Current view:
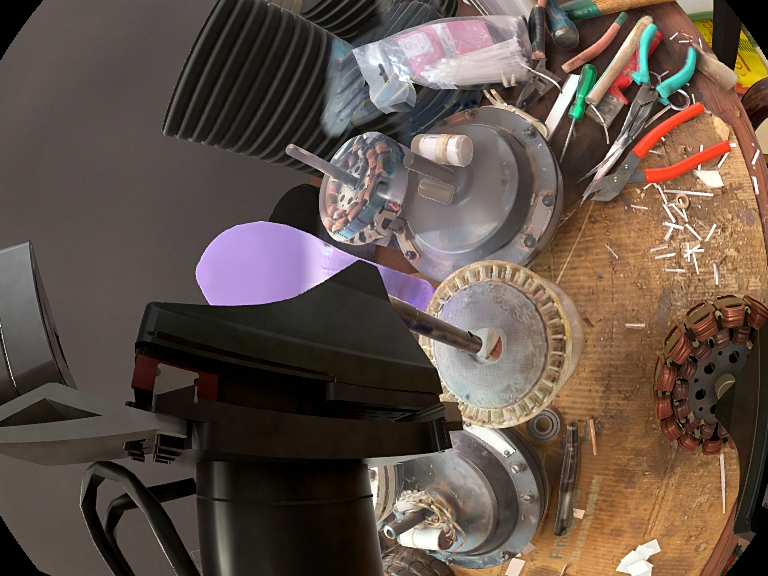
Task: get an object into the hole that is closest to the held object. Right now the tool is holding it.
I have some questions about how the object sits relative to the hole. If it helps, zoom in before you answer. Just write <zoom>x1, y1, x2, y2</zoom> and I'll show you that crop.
<zoom>410, 290, 510, 390</zoom>
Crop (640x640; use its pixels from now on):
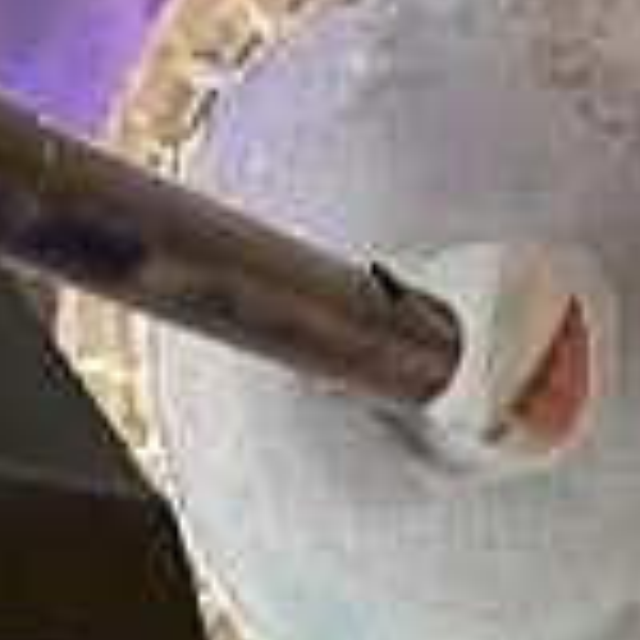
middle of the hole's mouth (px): [483, 359]
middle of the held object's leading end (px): [416, 353]
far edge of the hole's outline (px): [382, 378]
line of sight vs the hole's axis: 26 degrees
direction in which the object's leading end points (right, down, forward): [0.77, 0.36, 0.53]
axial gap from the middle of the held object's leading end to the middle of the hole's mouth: 3.6 mm
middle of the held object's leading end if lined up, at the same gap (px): [470, 362]
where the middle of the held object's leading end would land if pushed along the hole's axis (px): [430, 350]
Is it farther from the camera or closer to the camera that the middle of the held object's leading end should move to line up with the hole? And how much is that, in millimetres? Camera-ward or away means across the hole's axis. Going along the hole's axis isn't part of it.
6.7 mm closer
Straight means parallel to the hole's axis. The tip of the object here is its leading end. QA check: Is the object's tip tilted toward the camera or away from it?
The tip is tilted 5° toward the camera.
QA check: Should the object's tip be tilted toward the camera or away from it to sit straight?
The tip should be tilted 5° away from the camera.
